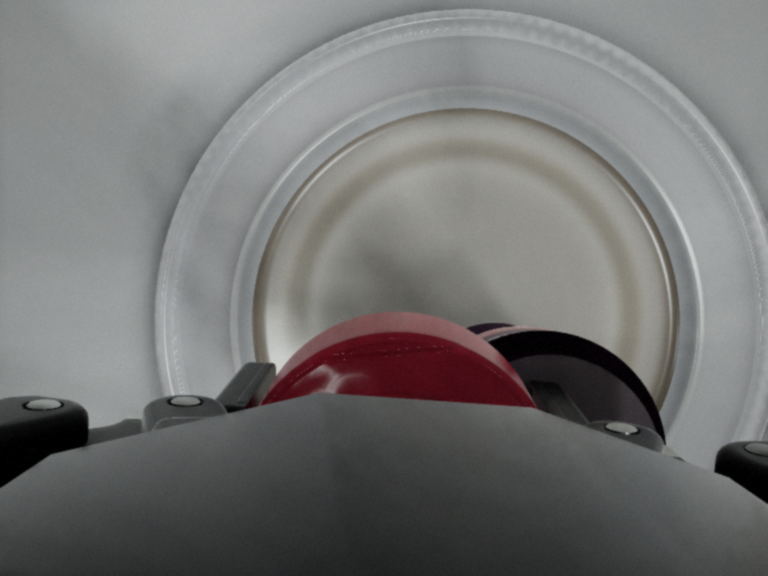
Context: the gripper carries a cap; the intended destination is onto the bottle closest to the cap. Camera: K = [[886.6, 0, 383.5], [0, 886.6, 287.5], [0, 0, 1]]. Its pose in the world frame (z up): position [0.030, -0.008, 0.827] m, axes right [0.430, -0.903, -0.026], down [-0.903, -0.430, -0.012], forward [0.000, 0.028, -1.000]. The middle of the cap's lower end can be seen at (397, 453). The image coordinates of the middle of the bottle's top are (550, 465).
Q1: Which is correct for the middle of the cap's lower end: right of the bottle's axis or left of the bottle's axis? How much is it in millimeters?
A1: Left, 28.7 mm
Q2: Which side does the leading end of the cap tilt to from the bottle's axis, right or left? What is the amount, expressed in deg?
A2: Left, 1°
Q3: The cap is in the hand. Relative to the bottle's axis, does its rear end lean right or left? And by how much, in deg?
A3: Right, 1°
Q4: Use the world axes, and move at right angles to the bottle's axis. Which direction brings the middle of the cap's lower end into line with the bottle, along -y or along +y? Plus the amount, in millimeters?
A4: -y, 28.0 mm
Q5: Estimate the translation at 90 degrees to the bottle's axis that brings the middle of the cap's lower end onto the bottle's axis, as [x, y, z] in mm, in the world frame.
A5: [7.9, -28.0, 0.0]
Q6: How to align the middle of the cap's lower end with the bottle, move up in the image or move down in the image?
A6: Down
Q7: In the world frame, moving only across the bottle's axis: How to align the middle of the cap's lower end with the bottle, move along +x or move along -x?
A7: +x
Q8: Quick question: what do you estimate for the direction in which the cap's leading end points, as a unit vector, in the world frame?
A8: [0.11, 0.06, -0.99]
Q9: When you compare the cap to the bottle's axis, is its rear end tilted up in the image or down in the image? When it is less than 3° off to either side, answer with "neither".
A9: Down
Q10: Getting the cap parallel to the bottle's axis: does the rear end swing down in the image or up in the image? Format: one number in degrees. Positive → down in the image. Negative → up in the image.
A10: -7
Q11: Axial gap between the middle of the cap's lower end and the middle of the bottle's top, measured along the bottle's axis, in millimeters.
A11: Hard to tell from nearly end-on: about 12 to 30 mm. A side view would help.
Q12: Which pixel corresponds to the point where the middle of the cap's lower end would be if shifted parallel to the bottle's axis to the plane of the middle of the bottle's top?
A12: (398, 439)
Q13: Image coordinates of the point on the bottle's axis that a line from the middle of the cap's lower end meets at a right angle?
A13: (564, 482)
